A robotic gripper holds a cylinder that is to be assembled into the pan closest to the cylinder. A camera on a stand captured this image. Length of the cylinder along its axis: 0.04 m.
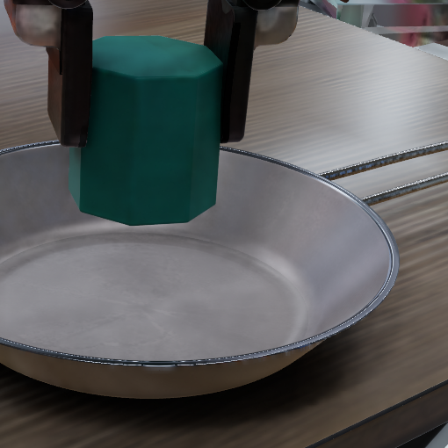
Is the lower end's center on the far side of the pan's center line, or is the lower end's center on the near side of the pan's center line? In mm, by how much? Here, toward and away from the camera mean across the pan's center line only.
Far side, 9 mm

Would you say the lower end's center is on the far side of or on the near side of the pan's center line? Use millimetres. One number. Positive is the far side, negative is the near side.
9
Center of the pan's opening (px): [144, 233]
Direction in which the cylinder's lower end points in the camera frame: [-0.08, 0.90, 0.42]
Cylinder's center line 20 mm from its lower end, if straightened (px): [144, 128]
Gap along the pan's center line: 6 mm
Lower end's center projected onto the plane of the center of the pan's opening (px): [141, 219]

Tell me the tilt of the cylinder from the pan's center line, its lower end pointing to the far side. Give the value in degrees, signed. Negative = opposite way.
-2

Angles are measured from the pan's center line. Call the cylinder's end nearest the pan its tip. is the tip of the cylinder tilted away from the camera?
no
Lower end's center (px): [142, 198]
